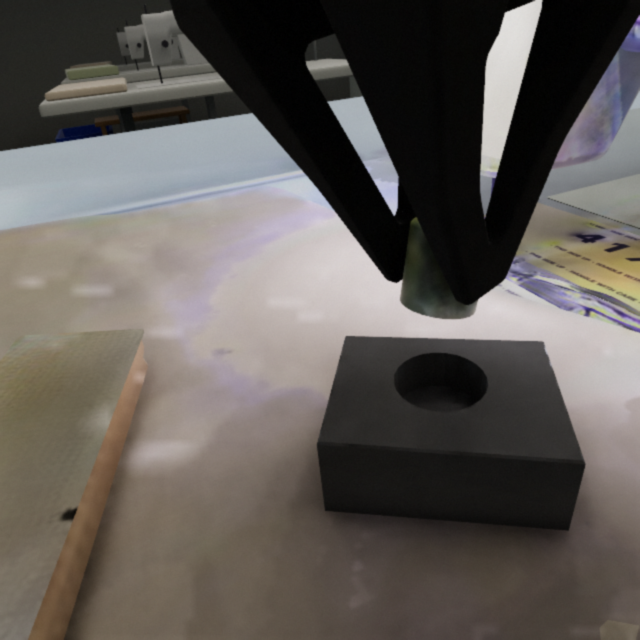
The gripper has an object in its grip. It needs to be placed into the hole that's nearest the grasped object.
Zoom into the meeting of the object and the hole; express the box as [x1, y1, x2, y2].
[320, 210, 540, 430]
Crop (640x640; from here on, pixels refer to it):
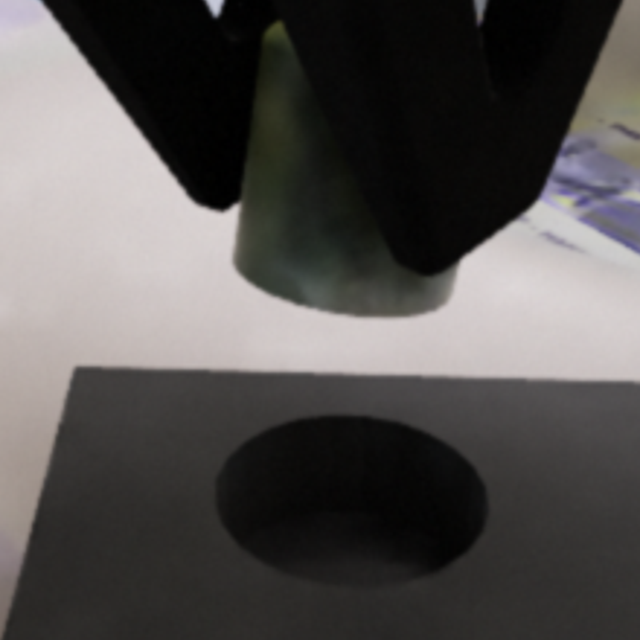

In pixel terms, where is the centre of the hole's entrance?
(348, 494)

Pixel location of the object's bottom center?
(340, 272)

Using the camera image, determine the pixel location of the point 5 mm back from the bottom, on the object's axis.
(350, 219)

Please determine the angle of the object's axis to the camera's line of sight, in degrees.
70 degrees

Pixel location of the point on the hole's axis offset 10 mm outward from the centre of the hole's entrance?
(352, 407)

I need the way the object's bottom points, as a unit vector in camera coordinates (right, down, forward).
[-0.08, 0.91, 0.40]

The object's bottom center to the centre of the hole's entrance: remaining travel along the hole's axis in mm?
23.1 mm

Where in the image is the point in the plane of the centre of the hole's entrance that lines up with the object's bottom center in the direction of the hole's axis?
(333, 481)

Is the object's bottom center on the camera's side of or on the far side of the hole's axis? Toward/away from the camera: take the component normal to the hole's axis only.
Far side

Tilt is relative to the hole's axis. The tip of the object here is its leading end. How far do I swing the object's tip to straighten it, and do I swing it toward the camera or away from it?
9°, away from the camera
